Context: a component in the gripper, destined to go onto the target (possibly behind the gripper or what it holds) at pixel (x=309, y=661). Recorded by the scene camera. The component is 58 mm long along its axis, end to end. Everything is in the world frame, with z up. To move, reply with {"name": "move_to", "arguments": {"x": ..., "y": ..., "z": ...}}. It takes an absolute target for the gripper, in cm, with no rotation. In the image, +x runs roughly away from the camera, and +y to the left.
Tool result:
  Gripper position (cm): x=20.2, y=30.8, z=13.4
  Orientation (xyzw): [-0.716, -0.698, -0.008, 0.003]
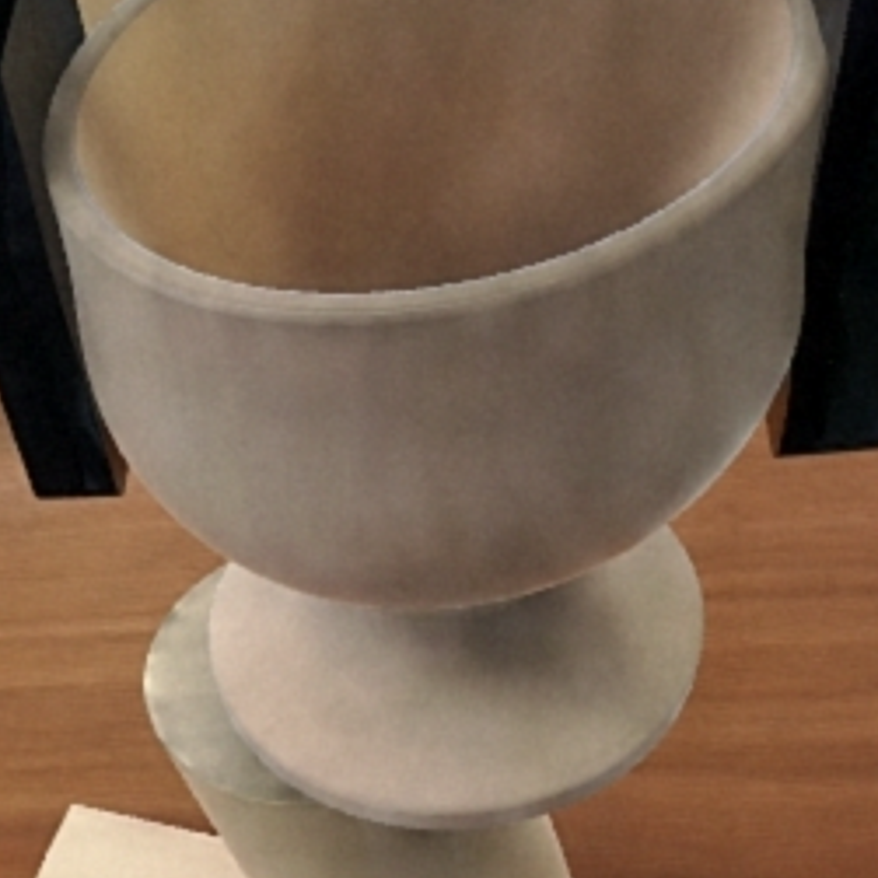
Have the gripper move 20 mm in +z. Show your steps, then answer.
Now at x=20.2, y=30.8, z=13.4
Move by x=0.0, y=0.0, z=2.0
x: 20.2 + 0.0 = 20.2
y: 30.8 + 0.0 = 30.8
z: 13.4 + 2.0 = 15.4
Final answer: {"name": "move_to", "arguments": {"x": 20.2, "y": 30.8, "z": 15.4}}
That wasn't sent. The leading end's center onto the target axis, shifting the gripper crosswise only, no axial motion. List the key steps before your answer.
Now at x=20.2, y=30.8, z=13.4
Move by x=0.0, y=1.2, z=0.0
x: 20.2 + 0.0 = 20.2
y: 30.8 + 1.2 = 32.0
z: 13.4 + 0.0 = 13.4
Final answer: {"name": "move_to", "arguments": {"x": 20.2, "y": 32.0, "z": 13.4}}
